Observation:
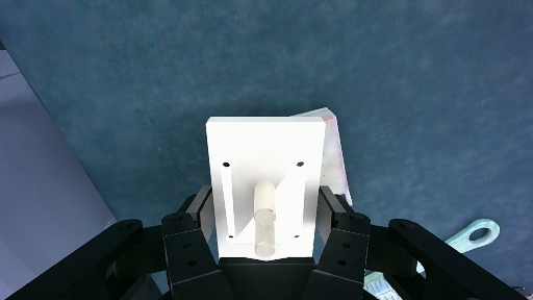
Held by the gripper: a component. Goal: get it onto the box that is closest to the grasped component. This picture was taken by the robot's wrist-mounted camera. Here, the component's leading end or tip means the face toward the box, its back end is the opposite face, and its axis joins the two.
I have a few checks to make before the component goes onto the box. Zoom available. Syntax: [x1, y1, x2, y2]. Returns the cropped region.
[120, 10, 410, 300]
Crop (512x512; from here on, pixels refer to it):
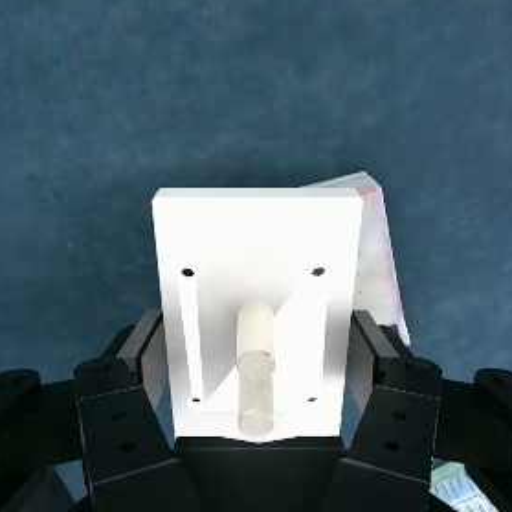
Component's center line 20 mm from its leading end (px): (257, 364)
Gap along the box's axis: 25 mm
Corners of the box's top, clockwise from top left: (242, 223), (384, 185), (410, 347), (290, 375)
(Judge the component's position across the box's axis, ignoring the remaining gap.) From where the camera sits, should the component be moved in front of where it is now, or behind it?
behind
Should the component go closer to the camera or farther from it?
Farther
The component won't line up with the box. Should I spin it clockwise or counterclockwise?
Spin it 16° counterclockwise.
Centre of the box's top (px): (332, 289)
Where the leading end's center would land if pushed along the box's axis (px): (255, 290)
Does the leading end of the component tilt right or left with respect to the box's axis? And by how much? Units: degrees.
Right, 1 degree
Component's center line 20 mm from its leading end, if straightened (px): (258, 364)
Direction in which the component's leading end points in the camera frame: [-0.01, -0.41, 0.91]
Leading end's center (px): (257, 326)
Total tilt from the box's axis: 1 degree
